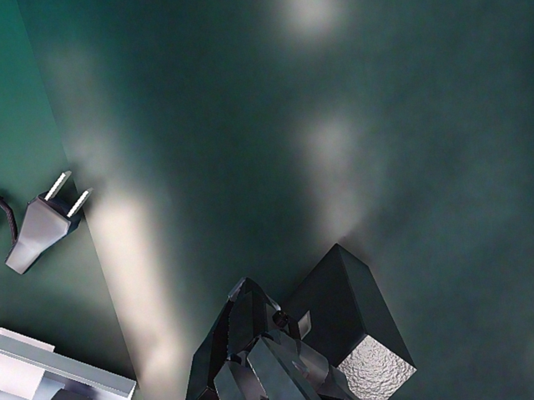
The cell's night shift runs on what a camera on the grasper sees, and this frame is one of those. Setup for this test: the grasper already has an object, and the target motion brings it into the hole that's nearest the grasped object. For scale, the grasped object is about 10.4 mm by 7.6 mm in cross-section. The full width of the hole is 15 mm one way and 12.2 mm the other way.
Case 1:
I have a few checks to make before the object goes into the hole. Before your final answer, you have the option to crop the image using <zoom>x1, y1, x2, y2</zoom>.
<zoom>180, 230, 320, 370</zoom>
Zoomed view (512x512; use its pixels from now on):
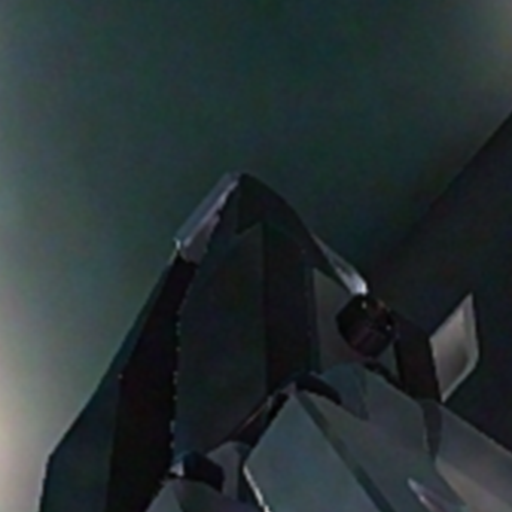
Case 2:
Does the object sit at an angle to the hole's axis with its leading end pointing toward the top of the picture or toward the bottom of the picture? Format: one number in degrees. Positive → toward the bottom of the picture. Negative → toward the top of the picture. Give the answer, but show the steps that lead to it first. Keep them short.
Leading end at (335, 316)
10 mm back along its center line: (268, 261)
If it were straight, that would be at (265, 267)
The difference has a component of 6.3 px toward the top of the picture
At about 9.05 px/mm, that's 6.3 / 9.05 = 0.7 mm
Its rear end leans asin(0.7 / 10) = 4° that way, so its leading end points toward the bottom of the picture
=> +4
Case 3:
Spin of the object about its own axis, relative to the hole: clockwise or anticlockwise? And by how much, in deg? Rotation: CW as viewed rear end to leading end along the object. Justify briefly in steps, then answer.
Across its leading end, its midline runs from (306, 352) to (364, 280)
Matched to the hole, that would run from (306, 346) to (365, 285)
So it's rolled about 19° anticlockwise
=> 19° anticlockwise
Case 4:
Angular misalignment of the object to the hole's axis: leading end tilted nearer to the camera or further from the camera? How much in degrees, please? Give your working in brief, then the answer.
Leading end at (335, 316)
10 mm back along its center line: (268, 261)
If it were straight, that would be at (265, 267)
The difference has a component of 0.2 px further from the camera
At about 2.13 px/mm, that's 0.2 / 2.13 = 0.1 mm
Its rear end leans asin(0.1 / 10) = 1° that way, so its leading end points nearer to the camera
=> 1° nearer
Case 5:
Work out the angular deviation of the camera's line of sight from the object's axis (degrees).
74
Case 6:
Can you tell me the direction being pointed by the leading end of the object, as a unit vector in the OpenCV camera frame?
[0.76, 0.64, 0.10]
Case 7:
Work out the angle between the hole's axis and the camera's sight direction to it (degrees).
69
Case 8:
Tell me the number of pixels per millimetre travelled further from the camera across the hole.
3.1
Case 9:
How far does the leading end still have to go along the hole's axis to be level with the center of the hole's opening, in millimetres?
13.7 mm
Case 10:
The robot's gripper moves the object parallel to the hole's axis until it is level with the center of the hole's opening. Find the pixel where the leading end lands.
(430, 382)
